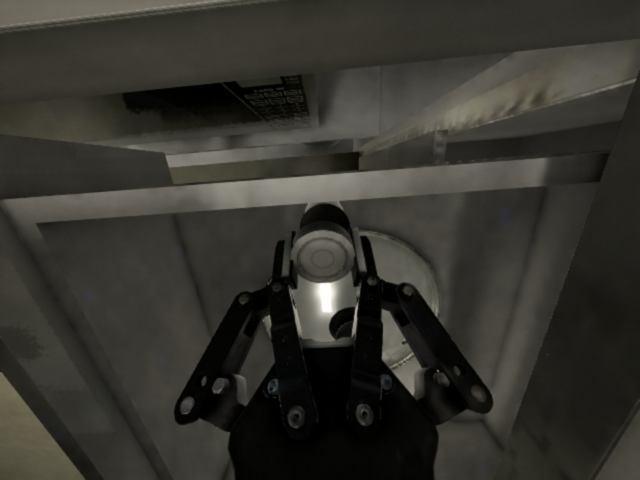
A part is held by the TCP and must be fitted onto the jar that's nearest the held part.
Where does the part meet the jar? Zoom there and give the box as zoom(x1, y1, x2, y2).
zoom(250, 170, 390, 310)
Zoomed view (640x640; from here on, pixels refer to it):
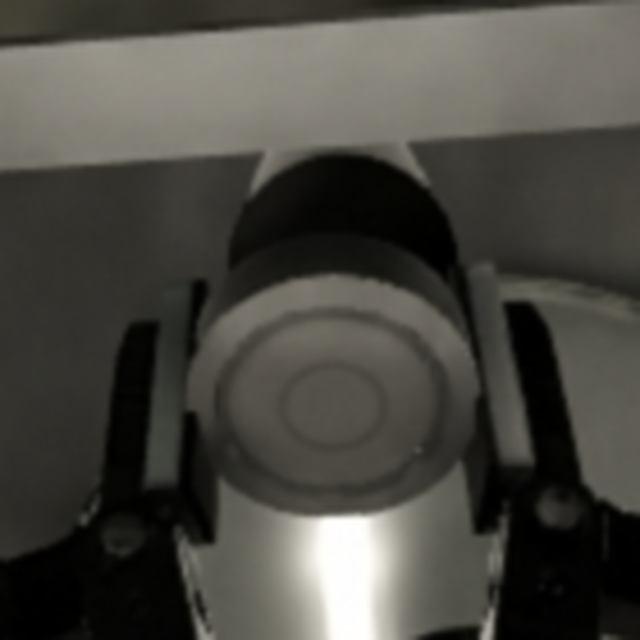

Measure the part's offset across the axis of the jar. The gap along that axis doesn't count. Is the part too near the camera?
No

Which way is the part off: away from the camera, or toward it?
away

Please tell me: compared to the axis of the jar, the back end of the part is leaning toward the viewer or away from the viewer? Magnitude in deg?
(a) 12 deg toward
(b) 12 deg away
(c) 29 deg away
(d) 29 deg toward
b

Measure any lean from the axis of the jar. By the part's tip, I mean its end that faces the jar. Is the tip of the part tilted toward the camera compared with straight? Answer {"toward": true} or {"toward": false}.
{"toward": true}

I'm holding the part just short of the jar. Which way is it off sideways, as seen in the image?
Left.
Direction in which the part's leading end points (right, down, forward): [0.00, -0.51, 0.86]
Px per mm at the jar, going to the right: 5.7

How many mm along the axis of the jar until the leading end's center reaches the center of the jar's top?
Hard to tell at this size: about 20 to 37 mm. A closer look would settle it.
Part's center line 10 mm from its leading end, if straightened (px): (331, 383)
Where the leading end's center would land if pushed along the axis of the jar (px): (331, 300)
